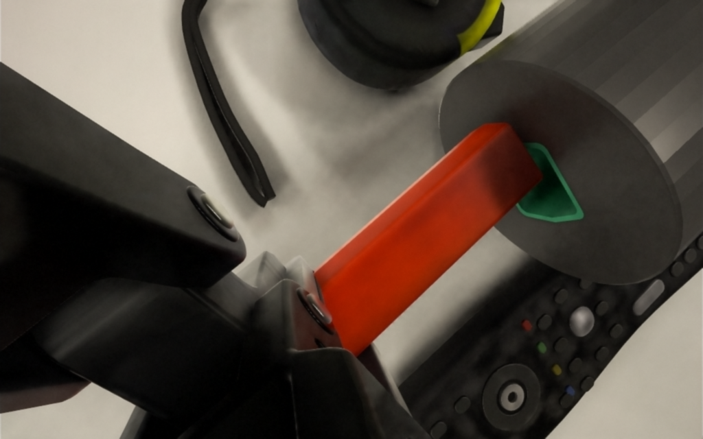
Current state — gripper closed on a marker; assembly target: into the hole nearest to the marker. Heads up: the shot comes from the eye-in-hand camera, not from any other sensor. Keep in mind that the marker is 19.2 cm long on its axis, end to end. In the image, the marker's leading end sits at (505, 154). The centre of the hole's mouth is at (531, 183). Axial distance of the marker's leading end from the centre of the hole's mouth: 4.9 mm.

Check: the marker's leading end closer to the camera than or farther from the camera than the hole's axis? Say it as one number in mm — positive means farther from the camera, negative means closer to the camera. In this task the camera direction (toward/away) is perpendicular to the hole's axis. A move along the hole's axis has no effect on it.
-8.3

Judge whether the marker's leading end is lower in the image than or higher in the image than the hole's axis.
Higher

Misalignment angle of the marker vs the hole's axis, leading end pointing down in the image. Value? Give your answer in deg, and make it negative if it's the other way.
-3
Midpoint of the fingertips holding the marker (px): (305, 323)
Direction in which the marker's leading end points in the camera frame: [0.74, -0.64, 0.19]
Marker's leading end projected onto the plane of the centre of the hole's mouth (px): (518, 143)
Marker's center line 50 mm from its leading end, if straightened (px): (360, 274)
